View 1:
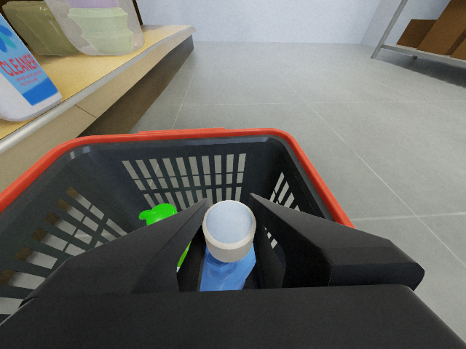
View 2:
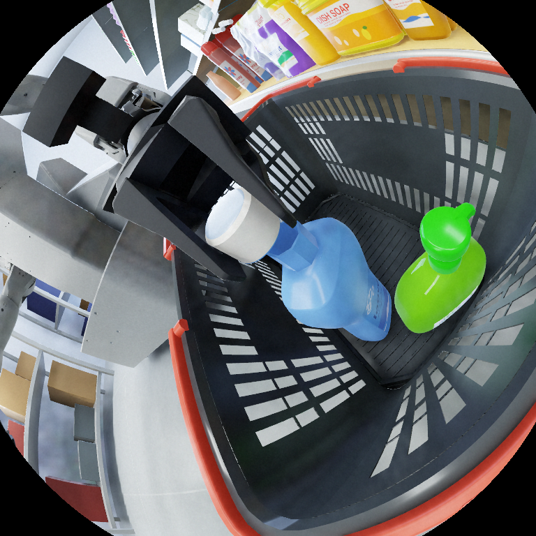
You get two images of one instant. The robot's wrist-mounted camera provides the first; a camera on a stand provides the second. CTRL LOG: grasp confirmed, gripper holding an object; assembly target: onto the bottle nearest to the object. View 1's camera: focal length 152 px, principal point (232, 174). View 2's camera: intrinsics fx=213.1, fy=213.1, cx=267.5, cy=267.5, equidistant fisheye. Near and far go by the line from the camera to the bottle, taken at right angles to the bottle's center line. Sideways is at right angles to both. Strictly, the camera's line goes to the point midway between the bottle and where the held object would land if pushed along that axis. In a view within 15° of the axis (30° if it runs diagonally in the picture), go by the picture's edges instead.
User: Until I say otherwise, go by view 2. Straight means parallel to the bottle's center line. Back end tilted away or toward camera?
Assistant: toward
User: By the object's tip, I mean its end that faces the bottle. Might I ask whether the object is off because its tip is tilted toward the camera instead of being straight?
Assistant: No
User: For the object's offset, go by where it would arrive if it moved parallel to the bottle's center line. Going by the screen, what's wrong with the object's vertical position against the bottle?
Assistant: It's low
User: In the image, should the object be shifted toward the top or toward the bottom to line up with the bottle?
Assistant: Toward the top
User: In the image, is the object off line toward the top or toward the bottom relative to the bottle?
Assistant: Toward the bottom
